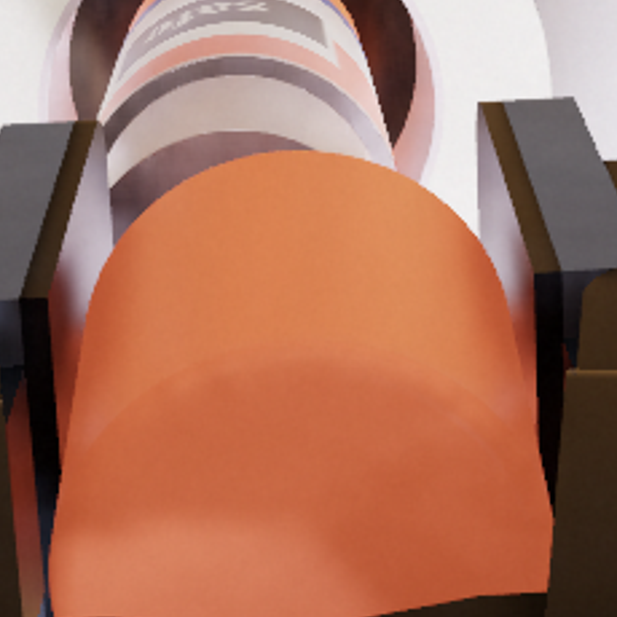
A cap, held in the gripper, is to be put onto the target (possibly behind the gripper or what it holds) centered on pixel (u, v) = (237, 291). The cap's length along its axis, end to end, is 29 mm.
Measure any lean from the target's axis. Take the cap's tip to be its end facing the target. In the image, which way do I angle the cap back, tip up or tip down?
Tip down

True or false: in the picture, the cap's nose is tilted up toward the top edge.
True

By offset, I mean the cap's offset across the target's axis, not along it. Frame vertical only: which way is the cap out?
Toward the top

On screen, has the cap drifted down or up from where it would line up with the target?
Up

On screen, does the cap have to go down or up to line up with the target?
Down

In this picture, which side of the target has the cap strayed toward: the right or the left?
It has strayed toward the right.

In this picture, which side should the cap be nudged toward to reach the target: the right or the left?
It should be nudged toward the left.
